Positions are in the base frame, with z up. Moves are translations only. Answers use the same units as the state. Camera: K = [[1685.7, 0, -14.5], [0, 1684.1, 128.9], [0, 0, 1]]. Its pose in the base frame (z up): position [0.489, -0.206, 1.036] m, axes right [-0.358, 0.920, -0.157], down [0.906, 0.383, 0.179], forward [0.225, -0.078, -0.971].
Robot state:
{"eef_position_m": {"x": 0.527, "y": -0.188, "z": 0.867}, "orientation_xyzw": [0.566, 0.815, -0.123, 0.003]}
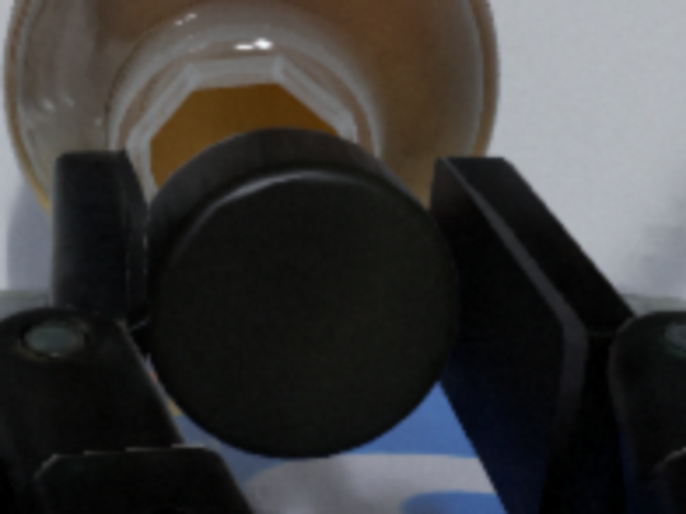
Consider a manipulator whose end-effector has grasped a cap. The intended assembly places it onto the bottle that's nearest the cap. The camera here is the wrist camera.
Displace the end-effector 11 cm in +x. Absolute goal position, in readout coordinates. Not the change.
{"x": 0.637, "y": -0.188, "z": 0.867}
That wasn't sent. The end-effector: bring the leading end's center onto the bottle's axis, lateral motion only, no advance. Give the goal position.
{"x": 0.521, "y": -0.194, "z": 0.867}
